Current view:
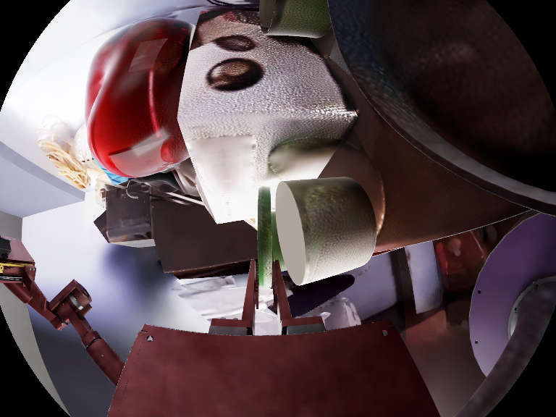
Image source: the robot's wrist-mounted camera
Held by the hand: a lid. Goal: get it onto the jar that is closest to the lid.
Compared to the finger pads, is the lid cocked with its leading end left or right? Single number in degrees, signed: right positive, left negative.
90
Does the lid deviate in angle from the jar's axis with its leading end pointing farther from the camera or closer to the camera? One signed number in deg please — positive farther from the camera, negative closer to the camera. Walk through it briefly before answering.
If it were straight, the lid would be seen about 82° from end-on
It's seen about 89° from end-on
Its rear end leans 89 - 82 = 7° farther from the camera, so its leading end points closer to the camera
Answer: -7
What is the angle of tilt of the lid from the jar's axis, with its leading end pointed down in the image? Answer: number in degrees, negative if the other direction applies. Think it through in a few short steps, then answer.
Leading end at [270, 237]
10 mm back along its center line: [261, 237]
If it were straight, that would be at [261, 238]
The difference has a component of 1.3 px up in the image
At about 0.84 px/mm, that's 1.3 / 0.84 = 1.5 mm
Its rear end leans asin(1.5 / 10) = 9° that way, so its leading end points down in the image
Answer: 9
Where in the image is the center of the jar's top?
[287, 233]
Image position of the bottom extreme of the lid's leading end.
[270, 286]
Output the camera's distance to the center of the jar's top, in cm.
21.6 cm
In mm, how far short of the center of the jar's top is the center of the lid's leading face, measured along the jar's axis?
14.4 mm
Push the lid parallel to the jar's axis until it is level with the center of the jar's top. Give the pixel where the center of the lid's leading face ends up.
[281, 235]
